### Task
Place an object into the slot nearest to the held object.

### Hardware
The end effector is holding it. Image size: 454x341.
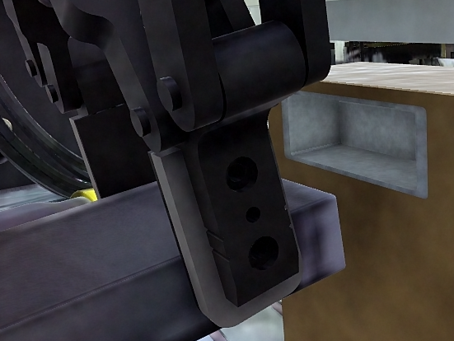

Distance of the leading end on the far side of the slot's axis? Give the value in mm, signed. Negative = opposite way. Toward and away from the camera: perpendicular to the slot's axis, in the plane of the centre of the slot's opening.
+3.6

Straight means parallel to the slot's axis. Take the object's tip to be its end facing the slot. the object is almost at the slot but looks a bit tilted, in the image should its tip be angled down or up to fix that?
its tip should be angled down.

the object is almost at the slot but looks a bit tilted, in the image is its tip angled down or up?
its tip is angled up.

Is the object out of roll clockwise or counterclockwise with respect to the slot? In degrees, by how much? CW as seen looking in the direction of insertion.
counterclockwise, 1°

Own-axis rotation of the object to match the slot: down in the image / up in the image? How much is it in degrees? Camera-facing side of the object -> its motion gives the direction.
down, 1°

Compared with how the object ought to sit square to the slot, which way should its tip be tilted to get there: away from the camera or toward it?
Away from the camera

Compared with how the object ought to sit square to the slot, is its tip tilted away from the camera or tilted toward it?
Toward it

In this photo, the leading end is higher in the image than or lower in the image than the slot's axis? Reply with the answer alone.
lower
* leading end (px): (278, 207)
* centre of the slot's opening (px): (344, 136)
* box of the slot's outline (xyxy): [286, 93, 417, 191]
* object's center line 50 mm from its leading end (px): (91, 283)
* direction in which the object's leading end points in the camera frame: [0.79, -0.25, 0.57]
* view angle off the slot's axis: 52°
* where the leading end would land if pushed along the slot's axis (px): (349, 186)
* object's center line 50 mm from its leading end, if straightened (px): (87, 262)
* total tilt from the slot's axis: 6°
